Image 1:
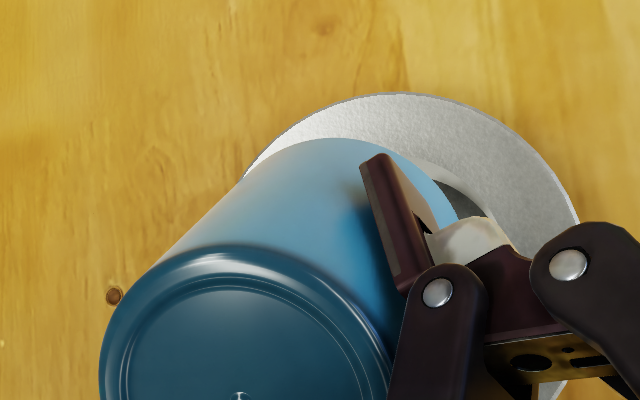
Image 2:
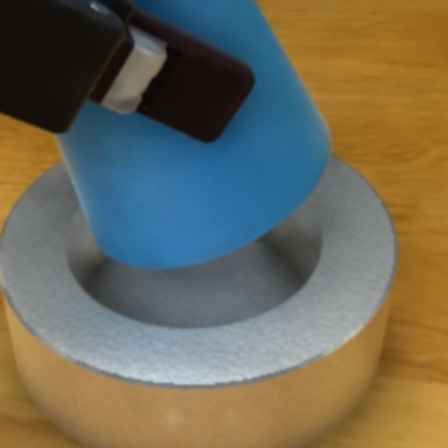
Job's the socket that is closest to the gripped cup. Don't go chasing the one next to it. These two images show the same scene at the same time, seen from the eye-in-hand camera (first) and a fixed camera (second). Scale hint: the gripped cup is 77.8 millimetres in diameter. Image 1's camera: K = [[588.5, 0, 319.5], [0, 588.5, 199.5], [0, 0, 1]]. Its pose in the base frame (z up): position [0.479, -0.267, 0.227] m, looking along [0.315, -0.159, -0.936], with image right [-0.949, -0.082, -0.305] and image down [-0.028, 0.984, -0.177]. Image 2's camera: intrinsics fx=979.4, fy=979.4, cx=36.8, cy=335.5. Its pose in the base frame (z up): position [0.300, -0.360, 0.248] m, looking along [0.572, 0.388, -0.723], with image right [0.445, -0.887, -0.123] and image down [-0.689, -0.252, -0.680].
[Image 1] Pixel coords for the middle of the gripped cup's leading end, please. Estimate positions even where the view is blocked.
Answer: [336, 266]
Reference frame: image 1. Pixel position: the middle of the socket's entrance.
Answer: [380, 274]
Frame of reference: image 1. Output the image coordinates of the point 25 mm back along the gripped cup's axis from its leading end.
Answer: [318, 293]
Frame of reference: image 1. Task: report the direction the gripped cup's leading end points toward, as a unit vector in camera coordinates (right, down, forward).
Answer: [0.22, -0.18, 0.96]
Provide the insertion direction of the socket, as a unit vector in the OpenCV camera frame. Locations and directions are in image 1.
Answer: [0.31, 0.18, 0.94]
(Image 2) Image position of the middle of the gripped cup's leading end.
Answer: [205, 179]
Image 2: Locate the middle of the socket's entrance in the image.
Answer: [191, 236]
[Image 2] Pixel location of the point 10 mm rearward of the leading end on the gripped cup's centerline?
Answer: [193, 154]
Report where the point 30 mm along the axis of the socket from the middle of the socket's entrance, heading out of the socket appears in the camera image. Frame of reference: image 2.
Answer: [190, 159]
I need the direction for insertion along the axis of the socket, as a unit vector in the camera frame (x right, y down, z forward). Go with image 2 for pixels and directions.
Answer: [0.12, 0.68, 0.72]
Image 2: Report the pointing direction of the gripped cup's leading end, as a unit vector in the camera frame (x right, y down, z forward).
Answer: [0.46, 0.65, 0.60]
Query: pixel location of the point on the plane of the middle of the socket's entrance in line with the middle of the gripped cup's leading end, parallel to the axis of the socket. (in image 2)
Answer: [205, 217]
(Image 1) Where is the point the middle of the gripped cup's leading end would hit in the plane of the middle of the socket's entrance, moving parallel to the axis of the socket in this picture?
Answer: [349, 269]
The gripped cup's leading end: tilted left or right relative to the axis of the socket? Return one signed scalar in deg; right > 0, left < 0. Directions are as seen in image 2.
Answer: 21
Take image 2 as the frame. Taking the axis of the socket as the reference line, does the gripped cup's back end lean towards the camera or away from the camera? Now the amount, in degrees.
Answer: 2° away
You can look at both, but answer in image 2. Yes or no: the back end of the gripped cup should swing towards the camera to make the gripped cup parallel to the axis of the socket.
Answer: yes
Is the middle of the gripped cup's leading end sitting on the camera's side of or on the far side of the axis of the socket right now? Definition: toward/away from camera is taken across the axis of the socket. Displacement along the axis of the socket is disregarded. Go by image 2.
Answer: far side
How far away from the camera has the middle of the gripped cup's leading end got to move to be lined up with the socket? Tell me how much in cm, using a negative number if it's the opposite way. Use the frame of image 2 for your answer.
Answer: -0.92
